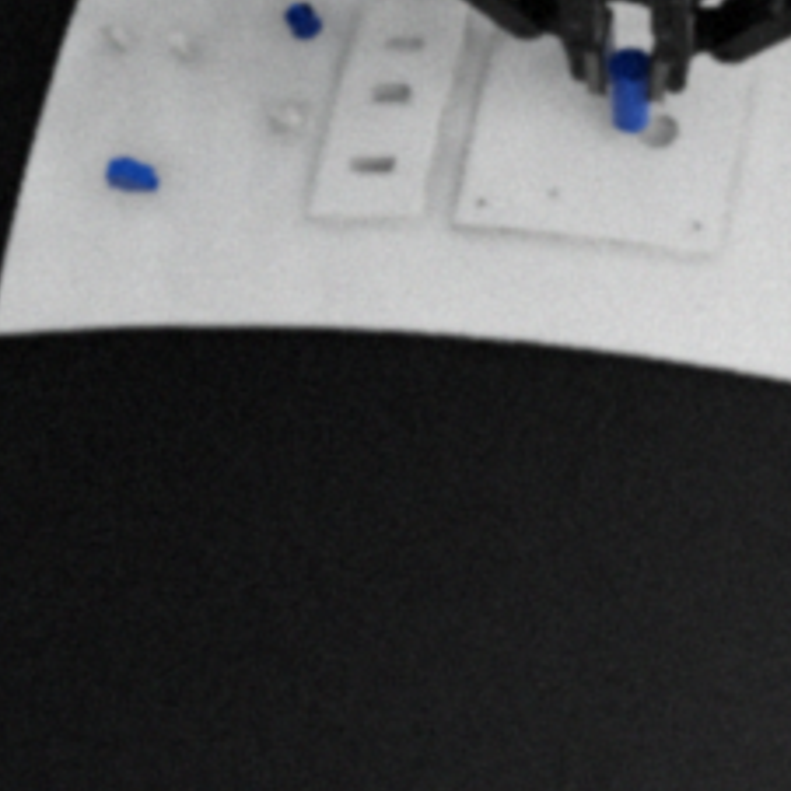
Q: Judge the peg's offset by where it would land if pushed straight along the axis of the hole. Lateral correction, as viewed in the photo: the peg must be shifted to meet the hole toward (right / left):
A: Right
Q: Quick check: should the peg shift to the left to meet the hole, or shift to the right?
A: It should shift to the right.
